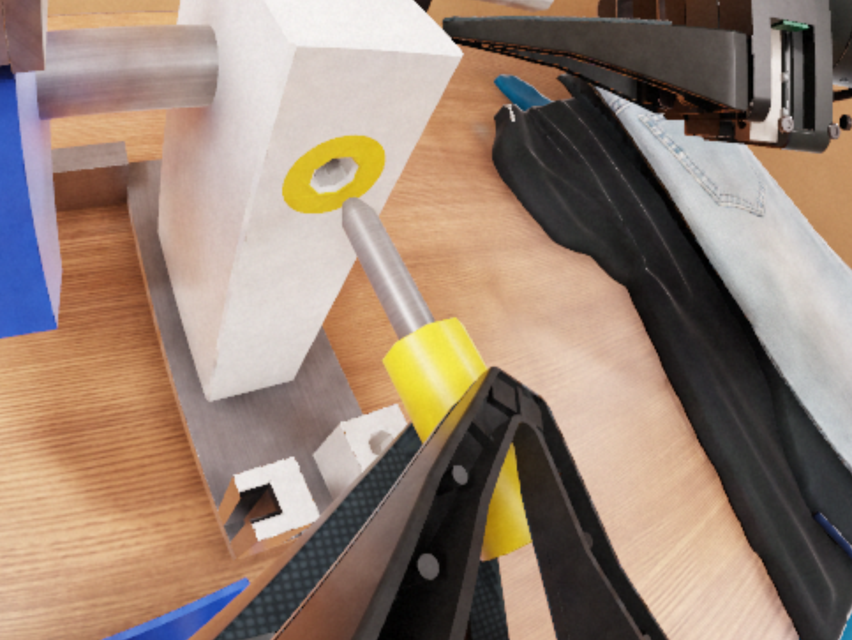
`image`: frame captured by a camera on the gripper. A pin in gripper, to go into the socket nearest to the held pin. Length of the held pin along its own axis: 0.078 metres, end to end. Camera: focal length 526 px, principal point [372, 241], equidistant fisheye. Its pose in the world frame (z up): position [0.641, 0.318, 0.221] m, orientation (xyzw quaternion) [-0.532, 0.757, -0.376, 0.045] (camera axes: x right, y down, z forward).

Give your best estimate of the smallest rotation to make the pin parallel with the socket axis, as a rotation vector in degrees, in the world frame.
[0, -1, 2]
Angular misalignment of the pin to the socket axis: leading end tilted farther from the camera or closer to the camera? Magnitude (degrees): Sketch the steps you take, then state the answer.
If it were straight, the pin would be seen about 57° from end-on
It's seen about 55° from end-on
Its rear end leans 57 - 55 = 2° closer to the camera, so its leading end points farther from the camera
Answer: 2° farther
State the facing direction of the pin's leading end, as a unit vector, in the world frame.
[1.00, -0.04, -0.02]
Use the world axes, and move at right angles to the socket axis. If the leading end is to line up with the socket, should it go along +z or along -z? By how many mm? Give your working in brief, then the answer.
Move right ≈ -0.2 mm, along [0.00, -0.81, 0.59]
Move farther from the camera ≈ 0.5 mm, along [0.00, -0.59, -0.81]
z: -0.2 × 0.59 + 0.5 × -0.81 = -0.5 mm
Answer: 0.5 mm -z
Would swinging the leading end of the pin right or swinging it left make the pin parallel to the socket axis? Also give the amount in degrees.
1° left
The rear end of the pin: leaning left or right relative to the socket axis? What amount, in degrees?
1° left
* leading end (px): [350, 202]
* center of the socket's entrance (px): [334, 176]
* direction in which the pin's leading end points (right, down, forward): [-0.40, -0.77, 0.50]
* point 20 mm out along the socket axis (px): [371, 243]
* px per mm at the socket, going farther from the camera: 2.5
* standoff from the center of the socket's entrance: 8.7 mm
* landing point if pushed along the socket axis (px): [334, 174]
